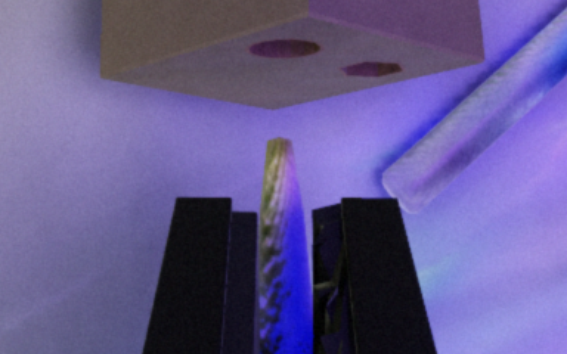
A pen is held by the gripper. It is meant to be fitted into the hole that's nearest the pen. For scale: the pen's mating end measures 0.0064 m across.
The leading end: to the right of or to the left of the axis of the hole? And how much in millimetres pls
1.1 mm left
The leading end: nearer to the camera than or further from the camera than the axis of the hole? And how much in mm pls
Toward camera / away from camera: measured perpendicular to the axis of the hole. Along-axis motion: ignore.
4.7 mm nearer
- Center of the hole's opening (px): (284, 49)
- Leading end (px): (279, 136)
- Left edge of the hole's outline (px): (248, 49)
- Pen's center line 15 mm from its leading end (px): (282, 259)
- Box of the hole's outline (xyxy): [249, 39, 320, 57]
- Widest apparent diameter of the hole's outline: 71 px
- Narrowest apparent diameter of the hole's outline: 18 px
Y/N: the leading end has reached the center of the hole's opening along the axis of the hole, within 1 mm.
No
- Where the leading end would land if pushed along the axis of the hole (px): (276, 40)
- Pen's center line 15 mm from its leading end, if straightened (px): (283, 259)
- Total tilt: 1.7°
